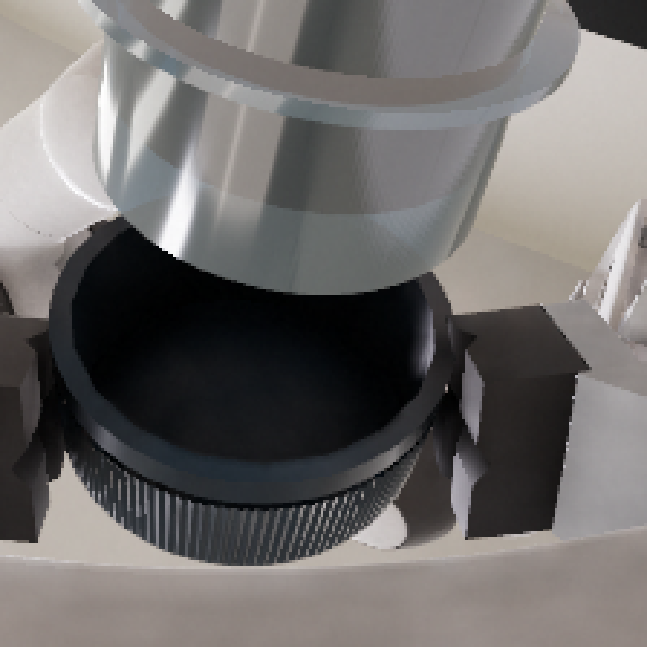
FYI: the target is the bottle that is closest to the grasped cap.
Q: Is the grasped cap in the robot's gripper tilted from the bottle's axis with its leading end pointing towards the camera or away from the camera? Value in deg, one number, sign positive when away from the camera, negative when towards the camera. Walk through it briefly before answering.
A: Leading end at (255, 313)
10 mm back along its center line: (246, 375)
If it were straight, that would be at (238, 378)
The difference has a component of 4.7 px away from the camera
At about 7.01 px/mm, that's 4.7 / 7.01 = 0.7 mm
Its back end leans asin(0.7 / 10) = 4° that way, so its leading end points towards the camera
Answer: -4

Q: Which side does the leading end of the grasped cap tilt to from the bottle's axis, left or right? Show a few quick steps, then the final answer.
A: Leading end at (255, 313)
10 mm back along its center line: (246, 375)
If it were straight, that would be at (238, 378)
The difference has a component of 7.1 px right
At about 9.81 px/mm, that's 7.1 / 9.81 = 0.7 mm
Its back end leans asin(0.7 / 10) = 4° that way, so its leading end points left
Answer: left

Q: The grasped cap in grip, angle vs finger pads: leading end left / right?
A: right
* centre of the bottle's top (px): (288, 160)
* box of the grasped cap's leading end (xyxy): [48, 185, 456, 483]
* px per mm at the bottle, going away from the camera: 6.7
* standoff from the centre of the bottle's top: 19.2 mm
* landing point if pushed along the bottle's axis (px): (292, 156)
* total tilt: 6°
